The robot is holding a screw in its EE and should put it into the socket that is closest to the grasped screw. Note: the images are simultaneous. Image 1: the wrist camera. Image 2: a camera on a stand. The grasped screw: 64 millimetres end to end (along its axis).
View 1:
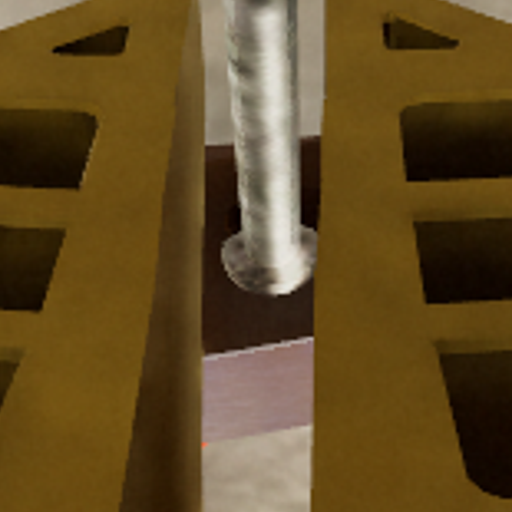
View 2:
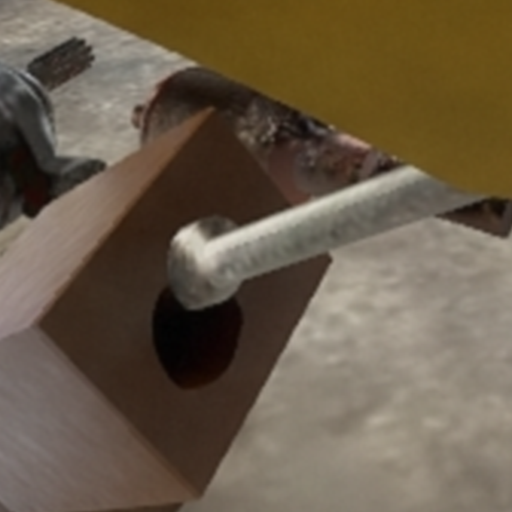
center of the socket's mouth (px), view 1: [288, 228]
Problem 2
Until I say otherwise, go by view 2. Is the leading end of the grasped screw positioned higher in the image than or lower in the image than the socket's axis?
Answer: higher
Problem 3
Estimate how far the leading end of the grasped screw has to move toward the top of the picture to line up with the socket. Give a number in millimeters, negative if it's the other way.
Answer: -5.6
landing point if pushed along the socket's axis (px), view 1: [275, 275]
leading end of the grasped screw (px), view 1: [273, 264]
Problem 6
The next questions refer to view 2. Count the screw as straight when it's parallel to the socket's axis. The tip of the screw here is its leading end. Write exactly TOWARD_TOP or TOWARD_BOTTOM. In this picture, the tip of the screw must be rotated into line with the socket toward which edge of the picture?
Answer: TOWARD_BOTTOM
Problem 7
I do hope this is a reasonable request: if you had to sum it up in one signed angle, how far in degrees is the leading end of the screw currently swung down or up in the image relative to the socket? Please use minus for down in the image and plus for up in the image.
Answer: +2°
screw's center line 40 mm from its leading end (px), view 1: [264, 56]
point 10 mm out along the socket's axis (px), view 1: [285, 189]
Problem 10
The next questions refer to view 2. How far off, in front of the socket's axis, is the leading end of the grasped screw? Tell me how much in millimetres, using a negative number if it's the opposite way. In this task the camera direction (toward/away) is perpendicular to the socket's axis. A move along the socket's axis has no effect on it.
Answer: 0.2
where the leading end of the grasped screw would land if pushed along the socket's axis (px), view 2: [175, 273]
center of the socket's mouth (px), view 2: [196, 328]
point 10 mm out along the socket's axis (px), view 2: [269, 303]
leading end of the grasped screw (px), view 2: [196, 264]
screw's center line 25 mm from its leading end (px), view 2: [414, 187]
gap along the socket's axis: 3.3 mm
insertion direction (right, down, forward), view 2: [-0.66, 0.24, 0.72]
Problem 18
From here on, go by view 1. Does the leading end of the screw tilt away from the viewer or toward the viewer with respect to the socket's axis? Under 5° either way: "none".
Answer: none
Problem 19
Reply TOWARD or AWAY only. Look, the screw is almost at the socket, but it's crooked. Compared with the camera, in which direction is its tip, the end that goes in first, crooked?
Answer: TOWARD
